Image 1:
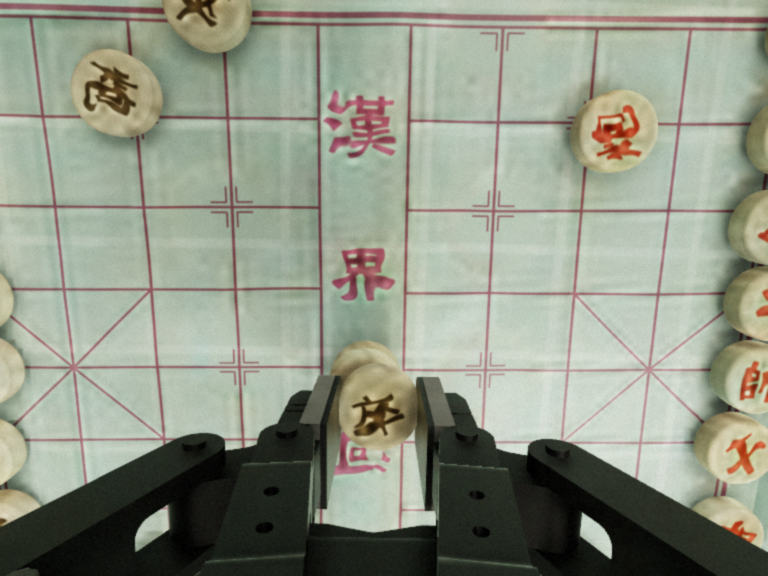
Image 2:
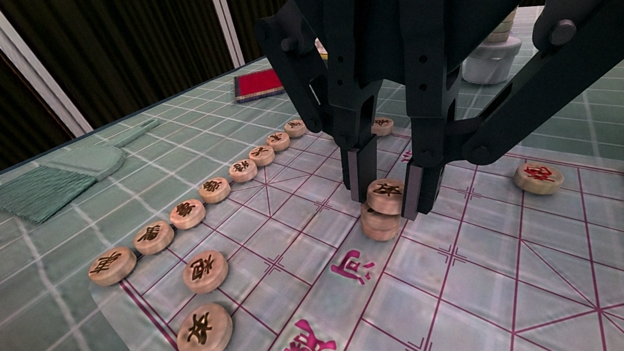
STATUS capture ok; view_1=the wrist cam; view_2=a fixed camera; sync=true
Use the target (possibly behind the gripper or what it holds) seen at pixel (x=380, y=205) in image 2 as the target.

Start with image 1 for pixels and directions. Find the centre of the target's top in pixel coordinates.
(364, 393)
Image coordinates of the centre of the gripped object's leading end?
(378, 401)
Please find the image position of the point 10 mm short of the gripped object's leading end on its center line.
(378, 410)
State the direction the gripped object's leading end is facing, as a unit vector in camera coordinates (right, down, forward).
[0.00, -0.04, 1.00]
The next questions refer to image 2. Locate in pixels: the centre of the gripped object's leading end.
(387, 202)
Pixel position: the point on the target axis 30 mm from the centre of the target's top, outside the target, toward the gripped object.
(382, 166)
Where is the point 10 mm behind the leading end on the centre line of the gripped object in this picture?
(389, 188)
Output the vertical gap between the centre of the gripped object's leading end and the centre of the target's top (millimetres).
4.8 mm
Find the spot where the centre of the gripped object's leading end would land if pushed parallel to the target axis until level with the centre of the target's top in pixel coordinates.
(387, 207)
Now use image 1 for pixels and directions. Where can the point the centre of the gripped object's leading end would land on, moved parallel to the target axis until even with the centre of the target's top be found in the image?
(378, 394)
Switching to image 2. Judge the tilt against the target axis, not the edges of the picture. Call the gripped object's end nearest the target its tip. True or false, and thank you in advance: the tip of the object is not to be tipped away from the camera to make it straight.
False
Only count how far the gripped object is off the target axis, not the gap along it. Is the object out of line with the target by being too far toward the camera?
Yes
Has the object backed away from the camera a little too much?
No
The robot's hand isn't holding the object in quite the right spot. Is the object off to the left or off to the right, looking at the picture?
It's off to the right.
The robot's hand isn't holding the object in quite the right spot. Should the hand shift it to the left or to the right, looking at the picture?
It should shift it to the left.
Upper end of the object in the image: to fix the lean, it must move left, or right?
left
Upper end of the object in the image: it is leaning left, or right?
right
